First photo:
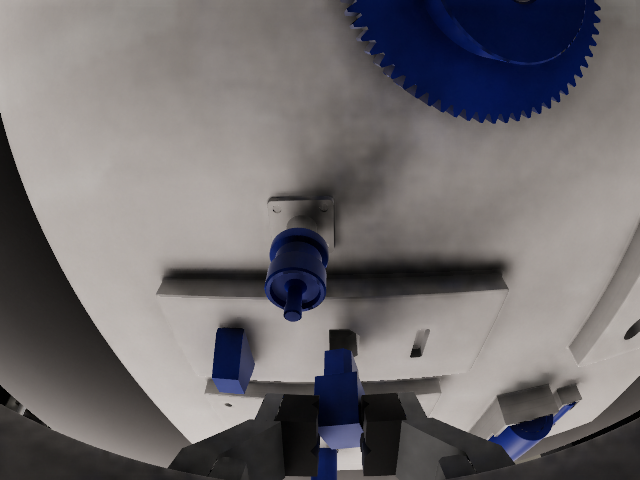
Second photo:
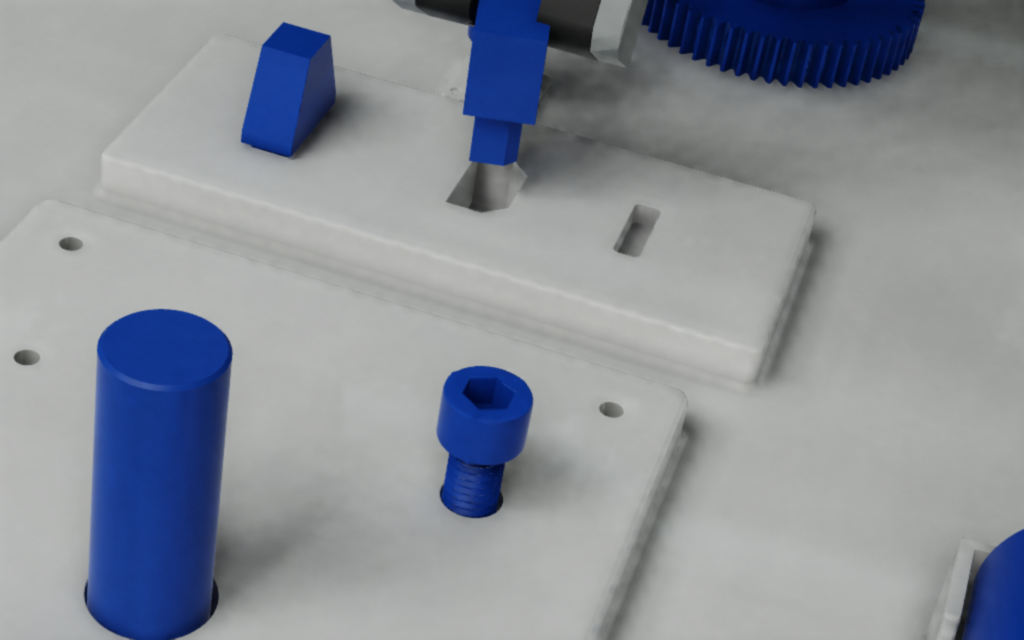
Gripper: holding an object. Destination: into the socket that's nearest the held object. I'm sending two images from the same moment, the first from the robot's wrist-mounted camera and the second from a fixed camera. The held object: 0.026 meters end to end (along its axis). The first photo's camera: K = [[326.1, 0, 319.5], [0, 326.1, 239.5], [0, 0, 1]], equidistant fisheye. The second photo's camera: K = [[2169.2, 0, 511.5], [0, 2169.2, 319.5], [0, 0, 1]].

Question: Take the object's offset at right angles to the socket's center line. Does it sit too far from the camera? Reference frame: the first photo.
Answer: No.
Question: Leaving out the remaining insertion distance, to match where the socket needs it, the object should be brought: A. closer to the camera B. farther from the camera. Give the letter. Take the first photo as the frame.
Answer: B
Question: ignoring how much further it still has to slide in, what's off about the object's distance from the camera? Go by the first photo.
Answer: it's too close
